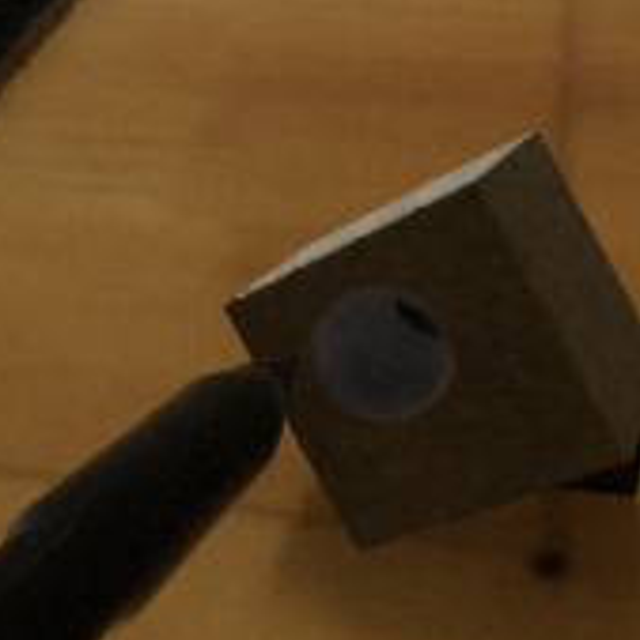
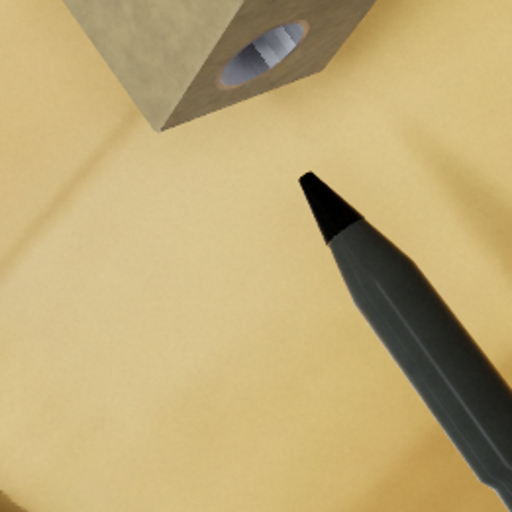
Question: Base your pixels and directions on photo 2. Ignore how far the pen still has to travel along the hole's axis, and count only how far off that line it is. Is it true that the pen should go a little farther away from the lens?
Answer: Yes

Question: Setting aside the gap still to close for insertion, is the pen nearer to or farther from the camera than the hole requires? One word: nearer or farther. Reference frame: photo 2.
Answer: nearer

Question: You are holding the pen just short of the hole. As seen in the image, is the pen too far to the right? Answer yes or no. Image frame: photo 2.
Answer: No
